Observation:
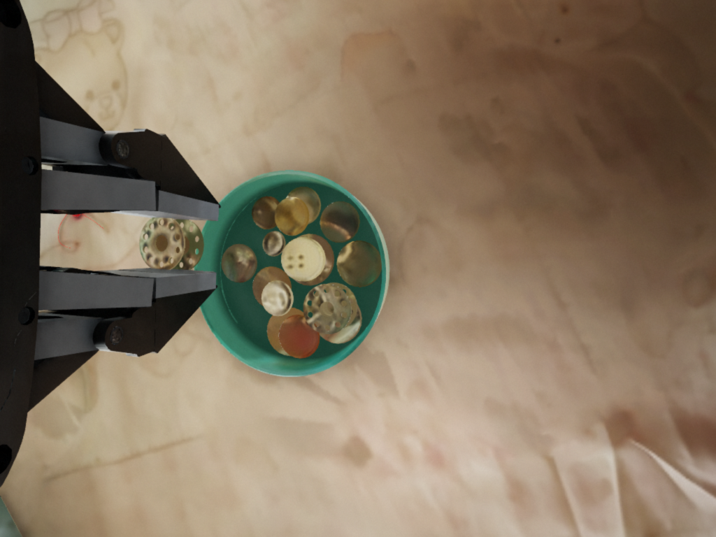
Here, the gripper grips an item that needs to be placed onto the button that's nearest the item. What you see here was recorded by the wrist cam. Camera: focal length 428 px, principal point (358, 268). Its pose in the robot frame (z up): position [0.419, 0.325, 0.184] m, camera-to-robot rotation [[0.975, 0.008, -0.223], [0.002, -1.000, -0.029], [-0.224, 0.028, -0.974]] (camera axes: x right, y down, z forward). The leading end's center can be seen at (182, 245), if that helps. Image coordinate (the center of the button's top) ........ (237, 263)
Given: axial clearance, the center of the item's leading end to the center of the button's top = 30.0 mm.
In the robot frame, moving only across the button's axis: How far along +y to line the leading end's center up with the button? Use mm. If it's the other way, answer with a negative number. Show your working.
Move toward the bottom of the picture ≈ 7.6 mm, along [0.00, -1.00, 0.00]
Move to the far side ≈ -7.5 mm, along [-1.00, 0.00, 0.00]
y: 7.6 × -1.0 + -7.5 × 0.0 = -7.6 mm
Answer: -7.6

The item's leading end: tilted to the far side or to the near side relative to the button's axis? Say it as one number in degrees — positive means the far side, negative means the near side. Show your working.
Leading end at (182, 245)
10 mm back along its center line: (163, 244)
If it were straight, that would be at (165, 244)
The difference has a component of 1.7 px to the far side
At about 2.36 px/mm, that's 1.7 / 2.36 = 0.7 mm
Its back end leans asin(0.7 / 10) = 4° that way, so its leading end points to the near side
Answer: -4

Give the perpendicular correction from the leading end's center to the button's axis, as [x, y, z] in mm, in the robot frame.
[7.5, -7.6, 0.0]

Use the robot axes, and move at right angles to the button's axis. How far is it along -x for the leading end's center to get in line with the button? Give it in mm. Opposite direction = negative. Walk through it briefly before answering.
Move toward the bottom of the picture ≈ 7.6 mm, along [0.00, -1.00, 0.00]
Move to the far side ≈ -7.5 mm, along [-1.00, 0.00, 0.00]
x: 7.6 × 0.0 + -7.5 × -1.0 = 7.5 mm
Answer: -7.5

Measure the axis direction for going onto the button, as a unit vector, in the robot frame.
[0.00, 0.00, -1.00]

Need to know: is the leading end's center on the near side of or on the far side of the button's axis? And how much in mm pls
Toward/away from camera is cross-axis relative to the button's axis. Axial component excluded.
far side, 7.5 mm

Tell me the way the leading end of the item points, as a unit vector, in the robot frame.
[0.07, 0.00, -1.00]
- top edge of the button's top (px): (237, 243)
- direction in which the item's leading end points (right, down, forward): [0.30, -0.02, 0.96]
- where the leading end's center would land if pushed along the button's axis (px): (222, 246)
